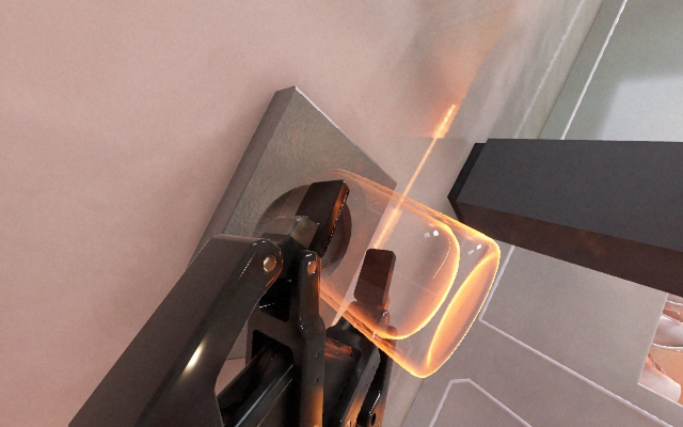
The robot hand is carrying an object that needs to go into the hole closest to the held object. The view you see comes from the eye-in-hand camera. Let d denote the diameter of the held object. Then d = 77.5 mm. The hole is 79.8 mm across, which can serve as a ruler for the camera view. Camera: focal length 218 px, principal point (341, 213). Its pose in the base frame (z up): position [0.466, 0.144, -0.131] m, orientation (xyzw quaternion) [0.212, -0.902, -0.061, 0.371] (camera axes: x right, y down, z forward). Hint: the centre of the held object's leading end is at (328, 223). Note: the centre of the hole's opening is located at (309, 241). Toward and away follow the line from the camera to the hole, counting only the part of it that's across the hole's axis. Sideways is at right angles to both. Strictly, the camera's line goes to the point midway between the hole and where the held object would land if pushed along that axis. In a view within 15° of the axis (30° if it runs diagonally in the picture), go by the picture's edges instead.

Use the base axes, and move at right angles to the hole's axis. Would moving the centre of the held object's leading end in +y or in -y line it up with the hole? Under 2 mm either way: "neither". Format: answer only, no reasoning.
+y
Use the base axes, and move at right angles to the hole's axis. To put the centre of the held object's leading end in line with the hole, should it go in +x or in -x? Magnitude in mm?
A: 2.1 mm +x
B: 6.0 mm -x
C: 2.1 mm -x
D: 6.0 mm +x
D
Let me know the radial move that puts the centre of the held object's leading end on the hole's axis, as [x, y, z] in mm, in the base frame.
[6.0, 16.8, 0.0]
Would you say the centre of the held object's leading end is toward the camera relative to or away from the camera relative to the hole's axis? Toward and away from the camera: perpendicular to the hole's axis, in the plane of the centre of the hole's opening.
Away
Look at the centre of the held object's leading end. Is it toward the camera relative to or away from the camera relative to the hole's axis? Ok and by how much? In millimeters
Away, 4.0 mm
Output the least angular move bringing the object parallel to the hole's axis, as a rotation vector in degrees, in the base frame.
[4, 1, 0]
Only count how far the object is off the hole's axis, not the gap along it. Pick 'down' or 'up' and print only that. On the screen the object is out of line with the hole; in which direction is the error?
up
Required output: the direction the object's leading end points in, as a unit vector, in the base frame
[0.01, -0.07, -1.00]
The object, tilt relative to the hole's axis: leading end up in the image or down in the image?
Up
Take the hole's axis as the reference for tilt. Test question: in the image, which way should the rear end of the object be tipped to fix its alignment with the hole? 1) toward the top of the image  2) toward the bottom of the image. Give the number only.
1
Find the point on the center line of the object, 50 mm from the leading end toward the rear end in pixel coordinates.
(381, 258)
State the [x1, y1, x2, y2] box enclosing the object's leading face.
[275, 168, 368, 273]
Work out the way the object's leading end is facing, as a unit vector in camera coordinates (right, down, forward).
[-0.62, -0.34, 0.71]
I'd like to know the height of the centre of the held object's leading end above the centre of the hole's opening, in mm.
3.3 mm
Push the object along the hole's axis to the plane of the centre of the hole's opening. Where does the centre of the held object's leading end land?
(325, 222)
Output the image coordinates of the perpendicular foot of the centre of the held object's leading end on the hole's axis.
(311, 243)
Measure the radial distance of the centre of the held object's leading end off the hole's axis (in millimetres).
17.9 mm
